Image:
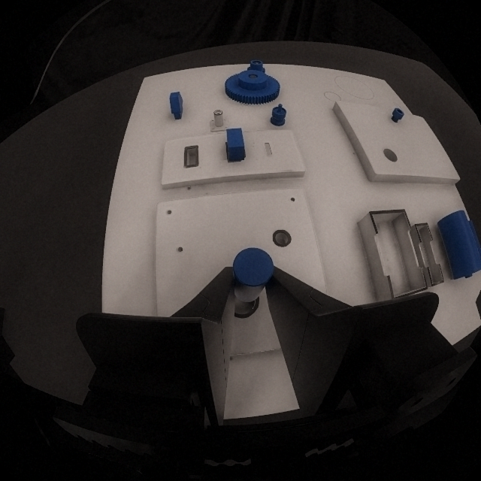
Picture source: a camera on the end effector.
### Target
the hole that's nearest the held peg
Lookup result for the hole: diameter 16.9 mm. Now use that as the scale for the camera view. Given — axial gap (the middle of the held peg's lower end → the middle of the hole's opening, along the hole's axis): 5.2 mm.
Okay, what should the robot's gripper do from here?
Swing the held peg's back end 2° down in the image, pivoting on its bottom. Move the held peg 3.3 mm left and 6.6 mm down in the image. Then guide it straight in.
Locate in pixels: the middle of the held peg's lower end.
[247, 289]
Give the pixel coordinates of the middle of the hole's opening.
[241, 300]
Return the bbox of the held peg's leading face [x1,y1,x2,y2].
[233, 276, 260, 302]
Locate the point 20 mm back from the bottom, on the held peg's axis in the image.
[249, 282]
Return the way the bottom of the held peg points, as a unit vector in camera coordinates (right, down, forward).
[-0.02, 0.38, 0.92]
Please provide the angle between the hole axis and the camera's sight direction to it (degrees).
5
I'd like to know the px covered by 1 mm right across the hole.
1.6
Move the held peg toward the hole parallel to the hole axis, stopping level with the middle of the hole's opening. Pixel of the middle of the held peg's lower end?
[246, 290]
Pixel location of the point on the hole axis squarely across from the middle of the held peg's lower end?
[241, 299]
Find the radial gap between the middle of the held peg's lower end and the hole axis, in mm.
7.3
